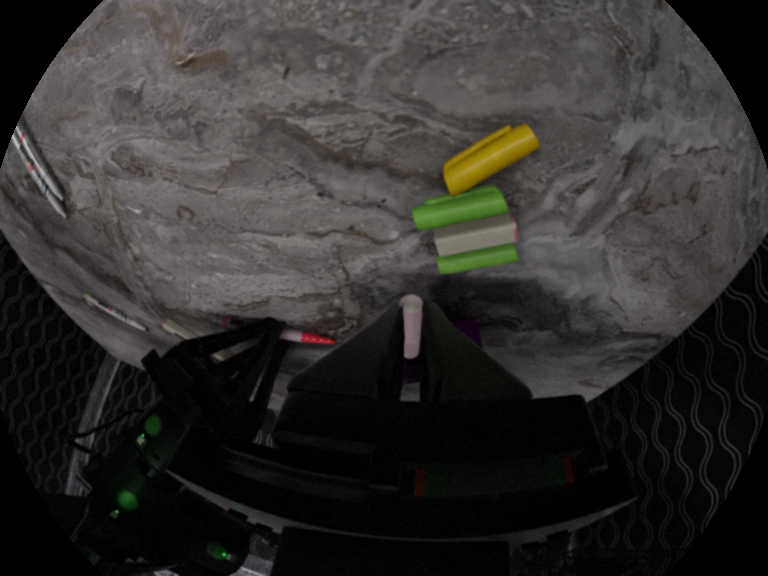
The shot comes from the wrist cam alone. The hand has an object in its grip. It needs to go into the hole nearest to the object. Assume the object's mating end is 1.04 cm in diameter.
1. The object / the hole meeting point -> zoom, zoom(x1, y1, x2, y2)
zoom(350, 290, 450, 390)
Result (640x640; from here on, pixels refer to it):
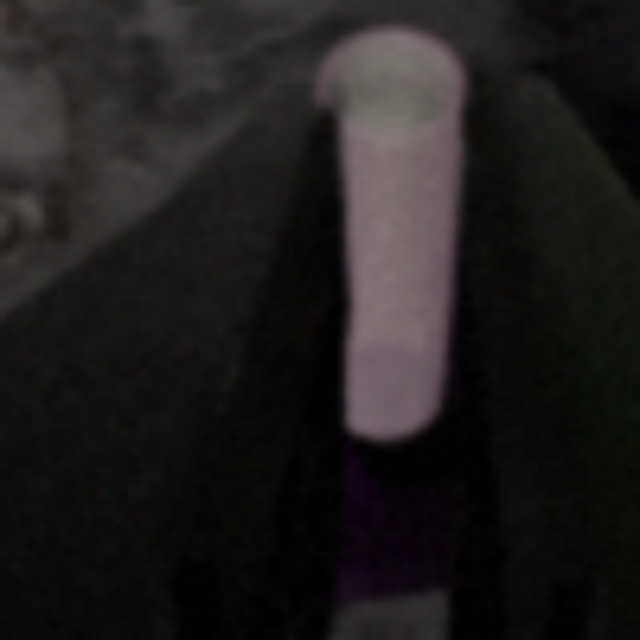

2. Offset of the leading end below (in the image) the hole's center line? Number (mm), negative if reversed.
-2.3

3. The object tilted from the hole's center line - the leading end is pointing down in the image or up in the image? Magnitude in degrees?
18 deg down

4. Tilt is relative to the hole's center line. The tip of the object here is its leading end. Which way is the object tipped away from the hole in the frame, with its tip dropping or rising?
dropping

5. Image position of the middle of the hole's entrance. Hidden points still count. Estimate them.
(409, 432)

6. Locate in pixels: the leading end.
(383, 387)

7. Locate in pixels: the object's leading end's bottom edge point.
(385, 439)

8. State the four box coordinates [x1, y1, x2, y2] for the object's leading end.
[324, 337, 443, 439]

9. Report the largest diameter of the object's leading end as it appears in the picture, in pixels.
120

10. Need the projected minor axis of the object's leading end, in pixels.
102

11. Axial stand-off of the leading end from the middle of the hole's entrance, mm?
Can't tell exactly when looking along the axis: roughly 0 to 16 mm. A look from the side would help.

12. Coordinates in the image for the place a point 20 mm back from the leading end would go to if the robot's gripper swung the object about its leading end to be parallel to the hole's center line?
(387, 330)

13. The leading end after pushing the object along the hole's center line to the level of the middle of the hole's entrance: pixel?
(382, 407)
